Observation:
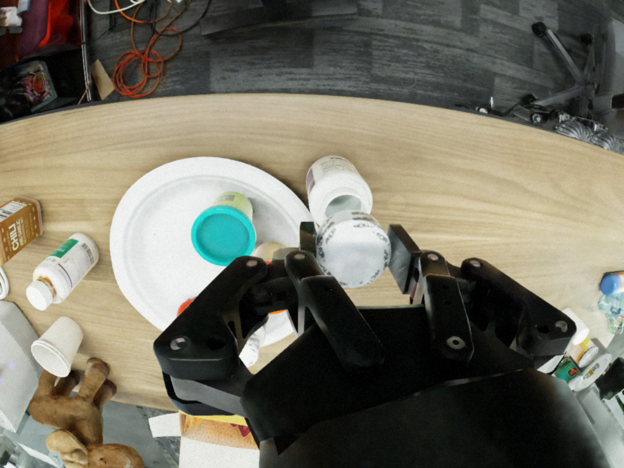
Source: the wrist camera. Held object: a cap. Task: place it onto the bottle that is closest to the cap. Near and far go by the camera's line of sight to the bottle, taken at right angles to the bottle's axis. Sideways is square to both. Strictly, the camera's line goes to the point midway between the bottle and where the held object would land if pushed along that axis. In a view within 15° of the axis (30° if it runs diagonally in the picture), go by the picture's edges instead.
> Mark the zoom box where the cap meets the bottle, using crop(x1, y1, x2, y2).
crop(280, 160, 410, 290)
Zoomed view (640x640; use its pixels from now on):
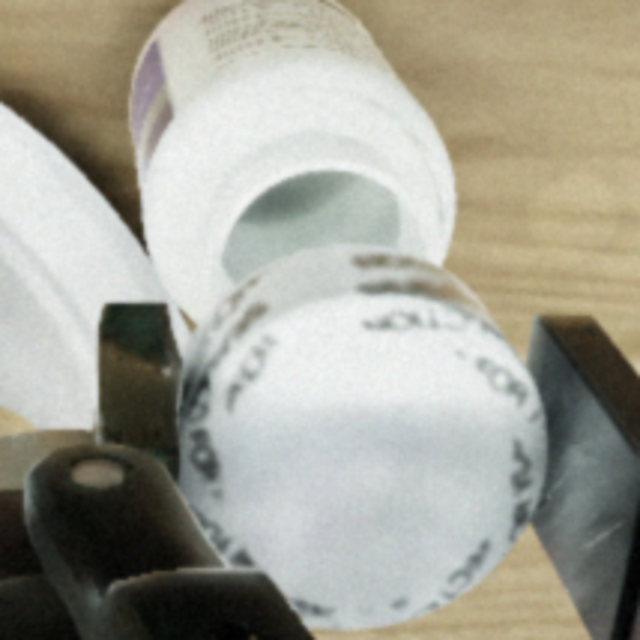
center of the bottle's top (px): (324, 270)
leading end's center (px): (339, 399)
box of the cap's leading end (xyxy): [170, 240, 504, 544]
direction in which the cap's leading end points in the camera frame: [-0.05, -0.41, 0.91]
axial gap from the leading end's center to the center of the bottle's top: 37.8 mm
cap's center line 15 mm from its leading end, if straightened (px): (362, 466)
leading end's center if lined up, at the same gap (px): (375, 401)
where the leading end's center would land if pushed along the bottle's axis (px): (294, 268)
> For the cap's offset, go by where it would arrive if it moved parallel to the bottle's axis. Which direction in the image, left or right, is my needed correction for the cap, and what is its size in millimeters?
Right, 3.6 mm
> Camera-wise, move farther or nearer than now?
Farther
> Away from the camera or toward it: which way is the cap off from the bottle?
toward
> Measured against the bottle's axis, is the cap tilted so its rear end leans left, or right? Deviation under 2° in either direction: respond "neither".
neither
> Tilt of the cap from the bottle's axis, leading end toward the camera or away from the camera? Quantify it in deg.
away, 2°
